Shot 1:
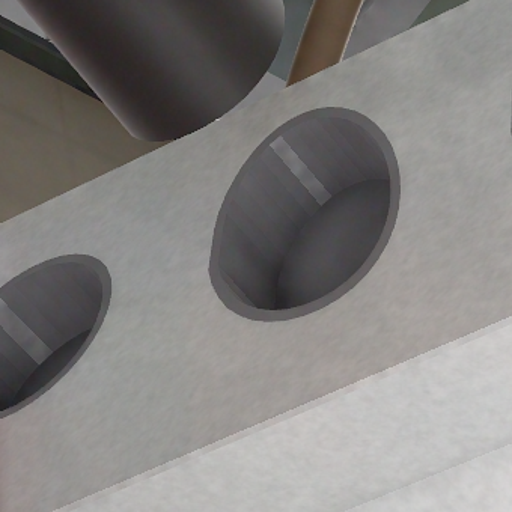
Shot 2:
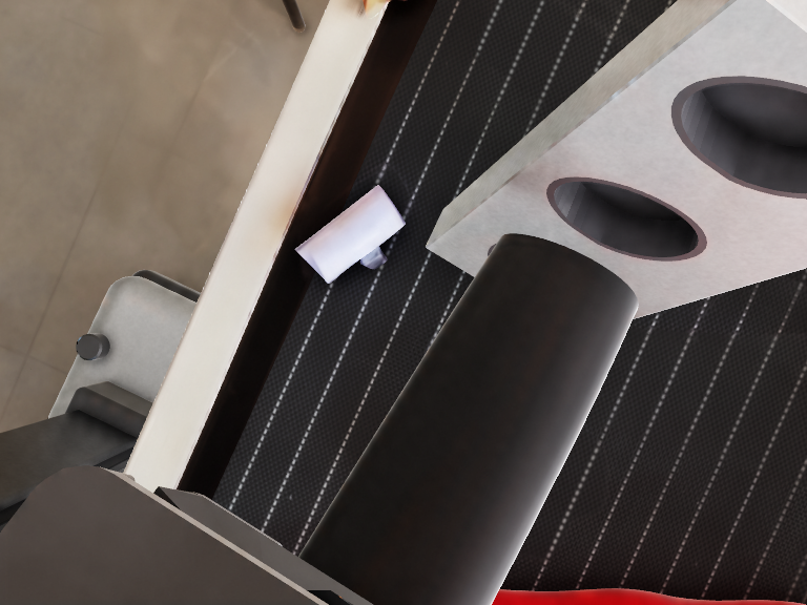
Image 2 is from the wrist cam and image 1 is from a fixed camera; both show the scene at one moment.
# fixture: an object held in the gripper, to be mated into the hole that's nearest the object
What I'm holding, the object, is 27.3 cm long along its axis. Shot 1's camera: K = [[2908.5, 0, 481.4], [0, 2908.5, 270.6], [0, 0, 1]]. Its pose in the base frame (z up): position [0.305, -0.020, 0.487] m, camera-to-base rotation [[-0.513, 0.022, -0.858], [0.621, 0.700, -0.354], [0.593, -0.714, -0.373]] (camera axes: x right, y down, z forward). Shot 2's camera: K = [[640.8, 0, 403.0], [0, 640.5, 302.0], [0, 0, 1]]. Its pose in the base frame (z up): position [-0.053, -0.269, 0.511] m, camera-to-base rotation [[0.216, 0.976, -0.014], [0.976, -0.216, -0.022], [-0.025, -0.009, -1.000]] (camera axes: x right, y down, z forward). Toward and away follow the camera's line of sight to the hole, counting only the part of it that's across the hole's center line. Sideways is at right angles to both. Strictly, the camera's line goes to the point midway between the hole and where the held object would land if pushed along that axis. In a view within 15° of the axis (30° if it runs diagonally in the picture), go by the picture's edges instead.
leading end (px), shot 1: (208, 59)
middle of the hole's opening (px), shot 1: (305, 209)
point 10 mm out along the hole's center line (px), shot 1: (268, 166)
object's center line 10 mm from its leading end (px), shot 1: (168, 10)
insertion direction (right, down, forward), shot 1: [0.52, 0.64, 0.57]
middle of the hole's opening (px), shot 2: (622, 220)
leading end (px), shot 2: (567, 273)
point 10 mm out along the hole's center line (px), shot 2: (613, 246)
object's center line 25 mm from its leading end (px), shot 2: (529, 341)
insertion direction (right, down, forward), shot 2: [0.41, -0.84, 0.36]
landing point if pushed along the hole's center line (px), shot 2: (593, 204)
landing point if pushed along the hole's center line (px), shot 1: (302, 169)
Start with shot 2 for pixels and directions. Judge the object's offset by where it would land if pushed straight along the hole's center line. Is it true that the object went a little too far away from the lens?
No
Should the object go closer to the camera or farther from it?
Farther
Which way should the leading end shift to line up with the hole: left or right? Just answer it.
right
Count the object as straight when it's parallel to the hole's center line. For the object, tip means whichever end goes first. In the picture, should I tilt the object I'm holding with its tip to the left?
Yes
